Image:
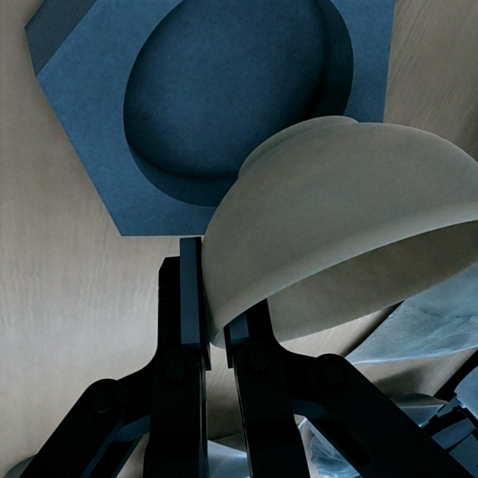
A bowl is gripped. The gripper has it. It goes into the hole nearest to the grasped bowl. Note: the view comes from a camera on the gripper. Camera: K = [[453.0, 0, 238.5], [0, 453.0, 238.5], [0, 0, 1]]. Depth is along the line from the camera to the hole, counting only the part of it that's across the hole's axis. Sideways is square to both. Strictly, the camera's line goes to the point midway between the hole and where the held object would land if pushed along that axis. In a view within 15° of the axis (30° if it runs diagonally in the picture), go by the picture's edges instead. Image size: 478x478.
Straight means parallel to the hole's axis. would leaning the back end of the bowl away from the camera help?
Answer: no
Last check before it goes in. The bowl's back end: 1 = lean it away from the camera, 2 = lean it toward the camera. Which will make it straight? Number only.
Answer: 2
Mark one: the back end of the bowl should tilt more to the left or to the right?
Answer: right
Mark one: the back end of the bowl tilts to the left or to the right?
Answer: left
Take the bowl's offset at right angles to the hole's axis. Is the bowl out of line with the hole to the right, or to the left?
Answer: right
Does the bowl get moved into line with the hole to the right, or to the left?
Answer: left
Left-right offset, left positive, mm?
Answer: -2.8 mm
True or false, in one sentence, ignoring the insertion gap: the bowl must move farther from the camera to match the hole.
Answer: False, it must not move farther from the camera.
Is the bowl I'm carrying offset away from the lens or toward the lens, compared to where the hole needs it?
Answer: It's offset away from the lens.
